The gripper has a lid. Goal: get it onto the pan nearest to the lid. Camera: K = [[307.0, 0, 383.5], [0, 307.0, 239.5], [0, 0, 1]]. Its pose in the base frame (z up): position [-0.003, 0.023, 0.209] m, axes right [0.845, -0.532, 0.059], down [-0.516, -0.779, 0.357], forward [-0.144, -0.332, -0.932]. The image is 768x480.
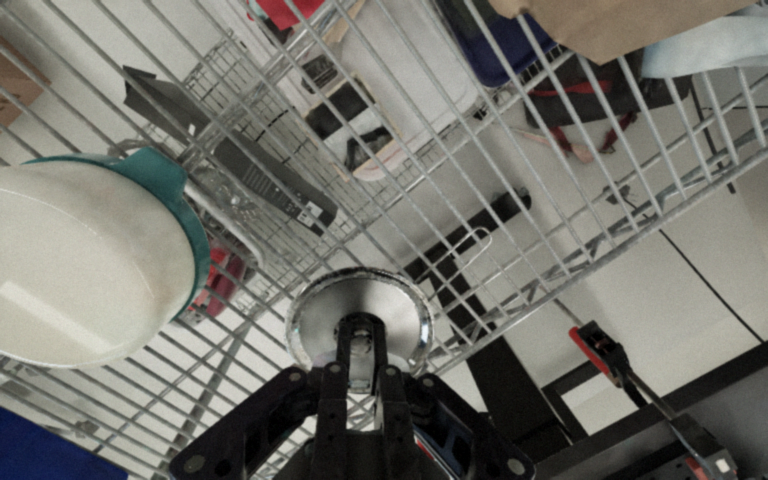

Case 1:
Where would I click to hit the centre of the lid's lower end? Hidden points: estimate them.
[360, 331]
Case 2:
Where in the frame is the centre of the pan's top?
[365, 345]
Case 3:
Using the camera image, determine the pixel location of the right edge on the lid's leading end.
[424, 330]
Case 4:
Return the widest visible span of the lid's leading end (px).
129 px
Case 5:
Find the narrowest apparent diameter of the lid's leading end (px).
107 px
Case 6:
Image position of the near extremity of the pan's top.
[366, 286]
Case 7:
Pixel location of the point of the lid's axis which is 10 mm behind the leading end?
[360, 341]
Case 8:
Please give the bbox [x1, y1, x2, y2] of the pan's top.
[298, 286, 431, 395]
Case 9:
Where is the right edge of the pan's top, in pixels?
[431, 344]
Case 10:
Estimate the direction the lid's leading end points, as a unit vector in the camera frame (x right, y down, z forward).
[-0.06, -0.35, 0.94]
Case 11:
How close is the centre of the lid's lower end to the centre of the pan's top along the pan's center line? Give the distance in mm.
15 mm
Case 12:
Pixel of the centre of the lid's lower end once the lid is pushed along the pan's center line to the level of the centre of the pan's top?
[360, 317]
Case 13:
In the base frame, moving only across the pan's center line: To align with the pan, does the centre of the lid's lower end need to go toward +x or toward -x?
-x
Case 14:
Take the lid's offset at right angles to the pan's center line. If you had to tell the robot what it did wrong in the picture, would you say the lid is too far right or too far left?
I'd say it's too far left.
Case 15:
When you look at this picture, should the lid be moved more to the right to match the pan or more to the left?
right
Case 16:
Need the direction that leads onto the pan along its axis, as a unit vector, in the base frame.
[0.00, 0.00, -1.00]
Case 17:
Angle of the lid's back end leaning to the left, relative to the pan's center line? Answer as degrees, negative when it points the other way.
0
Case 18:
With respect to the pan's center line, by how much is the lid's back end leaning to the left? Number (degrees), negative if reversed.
0
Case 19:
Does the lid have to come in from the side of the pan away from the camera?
No
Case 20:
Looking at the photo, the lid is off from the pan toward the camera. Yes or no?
Yes
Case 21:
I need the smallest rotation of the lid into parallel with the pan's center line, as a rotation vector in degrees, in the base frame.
[1, 0, 0]
